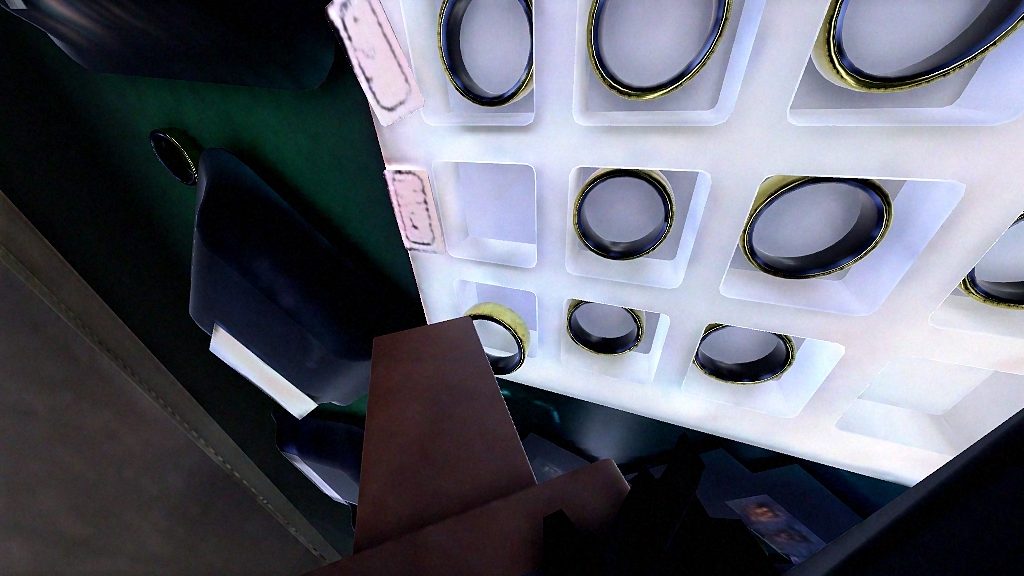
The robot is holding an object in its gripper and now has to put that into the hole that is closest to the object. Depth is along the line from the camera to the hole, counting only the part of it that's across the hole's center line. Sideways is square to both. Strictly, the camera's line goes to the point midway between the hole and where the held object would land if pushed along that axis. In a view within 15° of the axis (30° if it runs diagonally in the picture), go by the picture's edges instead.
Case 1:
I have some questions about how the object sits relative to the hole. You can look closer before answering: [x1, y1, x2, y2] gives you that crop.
[420, 270, 600, 450]
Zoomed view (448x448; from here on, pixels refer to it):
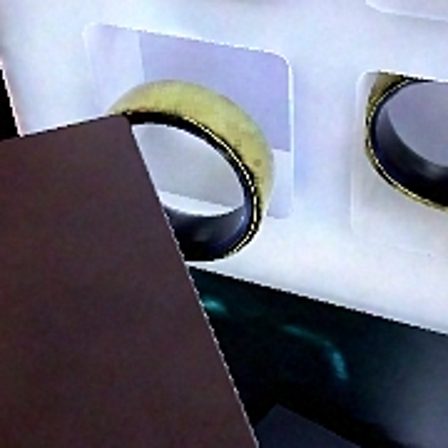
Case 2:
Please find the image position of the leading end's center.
[188, 155]
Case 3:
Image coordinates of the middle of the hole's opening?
[190, 124]
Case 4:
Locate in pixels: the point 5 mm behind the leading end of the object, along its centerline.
[174, 180]
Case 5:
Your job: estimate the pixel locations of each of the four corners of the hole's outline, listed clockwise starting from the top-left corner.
[82, 21], [289, 56], [291, 220], [111, 177]
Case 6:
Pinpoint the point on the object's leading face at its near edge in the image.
[226, 93]
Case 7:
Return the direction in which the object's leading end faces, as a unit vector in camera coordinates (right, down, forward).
[0.30, -0.49, 0.82]
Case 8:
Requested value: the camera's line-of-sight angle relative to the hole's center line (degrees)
47°
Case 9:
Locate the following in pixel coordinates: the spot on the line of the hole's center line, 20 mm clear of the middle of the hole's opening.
[121, 236]
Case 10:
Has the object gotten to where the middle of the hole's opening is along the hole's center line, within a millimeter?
no
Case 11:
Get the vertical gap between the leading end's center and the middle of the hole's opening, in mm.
4.3 mm
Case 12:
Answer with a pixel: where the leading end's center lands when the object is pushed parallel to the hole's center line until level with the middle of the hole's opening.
[201, 134]
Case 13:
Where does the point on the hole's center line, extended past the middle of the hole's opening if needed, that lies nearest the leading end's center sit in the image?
[177, 145]
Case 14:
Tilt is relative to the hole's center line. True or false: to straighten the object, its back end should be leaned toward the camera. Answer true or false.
false
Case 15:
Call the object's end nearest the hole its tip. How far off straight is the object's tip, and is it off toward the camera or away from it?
6°, away from the camera
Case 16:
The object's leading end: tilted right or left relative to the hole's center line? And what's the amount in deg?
0°
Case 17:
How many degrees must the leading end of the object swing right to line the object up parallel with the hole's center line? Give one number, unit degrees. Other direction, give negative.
0
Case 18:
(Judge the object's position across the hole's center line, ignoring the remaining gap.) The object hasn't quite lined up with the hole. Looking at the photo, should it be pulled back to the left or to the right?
It should be pulled back to the left.
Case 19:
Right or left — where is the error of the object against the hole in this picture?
Right
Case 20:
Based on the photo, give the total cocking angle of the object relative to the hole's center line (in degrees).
6°
